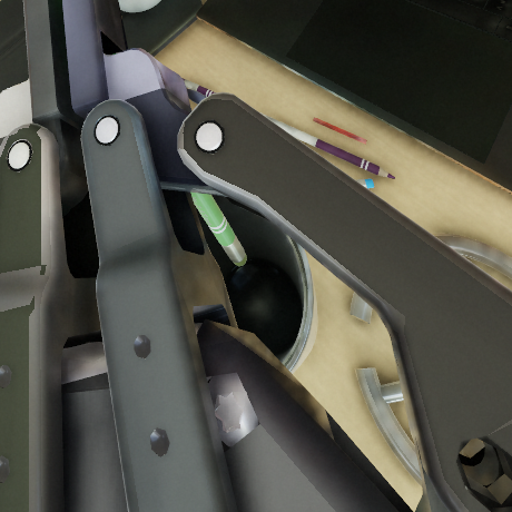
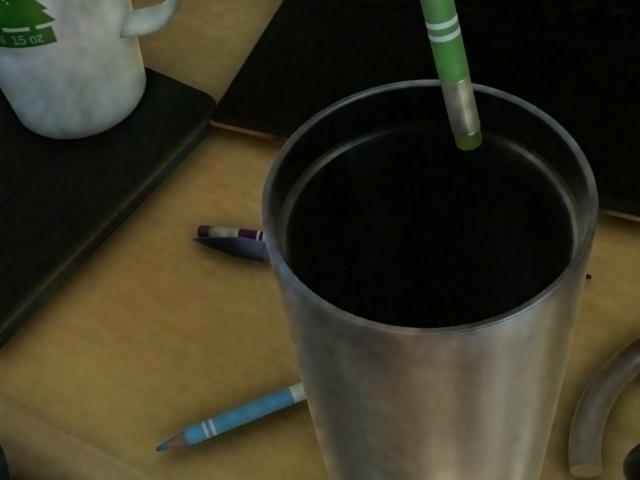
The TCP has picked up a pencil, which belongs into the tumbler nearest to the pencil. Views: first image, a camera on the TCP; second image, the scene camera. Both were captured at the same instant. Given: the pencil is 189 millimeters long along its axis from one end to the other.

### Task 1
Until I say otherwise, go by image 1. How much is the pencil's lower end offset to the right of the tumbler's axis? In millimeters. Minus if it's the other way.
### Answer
+13
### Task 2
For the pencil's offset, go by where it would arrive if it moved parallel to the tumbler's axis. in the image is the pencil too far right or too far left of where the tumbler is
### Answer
too far right
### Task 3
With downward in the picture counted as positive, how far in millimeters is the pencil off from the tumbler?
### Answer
-4 mm
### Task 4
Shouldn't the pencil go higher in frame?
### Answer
No
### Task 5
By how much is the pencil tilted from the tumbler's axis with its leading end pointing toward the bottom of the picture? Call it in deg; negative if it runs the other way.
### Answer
+16
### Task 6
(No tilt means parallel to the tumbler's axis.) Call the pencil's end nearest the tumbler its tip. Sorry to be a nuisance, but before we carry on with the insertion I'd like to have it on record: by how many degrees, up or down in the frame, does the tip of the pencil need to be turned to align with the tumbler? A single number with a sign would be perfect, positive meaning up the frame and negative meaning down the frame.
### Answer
+16°
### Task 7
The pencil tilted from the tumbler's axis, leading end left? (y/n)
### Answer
no
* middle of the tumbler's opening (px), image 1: (212, 274)
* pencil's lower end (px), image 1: (240, 259)
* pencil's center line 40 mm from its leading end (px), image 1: (209, 210)
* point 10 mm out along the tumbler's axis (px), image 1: (207, 271)
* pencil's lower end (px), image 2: (470, 145)
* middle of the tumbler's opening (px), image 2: (426, 192)
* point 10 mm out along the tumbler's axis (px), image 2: (425, 164)
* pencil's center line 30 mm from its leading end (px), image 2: (444, 33)
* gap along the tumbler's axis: 6 mm
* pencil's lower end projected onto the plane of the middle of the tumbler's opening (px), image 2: (469, 163)
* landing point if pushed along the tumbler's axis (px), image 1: (242, 261)
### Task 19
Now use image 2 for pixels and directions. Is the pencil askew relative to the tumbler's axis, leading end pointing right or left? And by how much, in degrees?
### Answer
right, 11°
